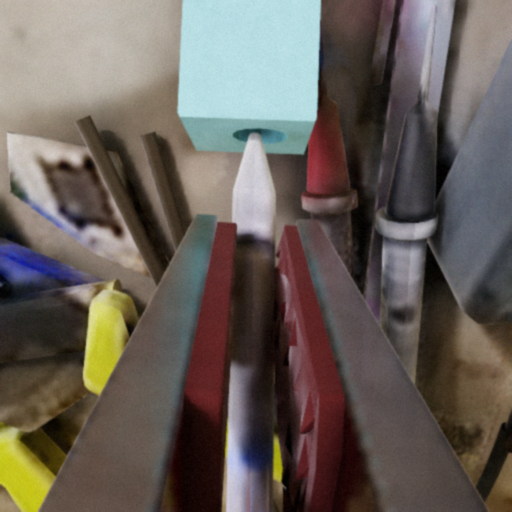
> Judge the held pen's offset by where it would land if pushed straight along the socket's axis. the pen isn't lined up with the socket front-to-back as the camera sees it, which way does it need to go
back, away from the camera

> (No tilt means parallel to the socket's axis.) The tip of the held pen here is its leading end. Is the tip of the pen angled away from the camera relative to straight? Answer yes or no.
yes

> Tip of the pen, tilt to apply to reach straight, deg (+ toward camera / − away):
5°

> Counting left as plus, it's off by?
0.9 mm
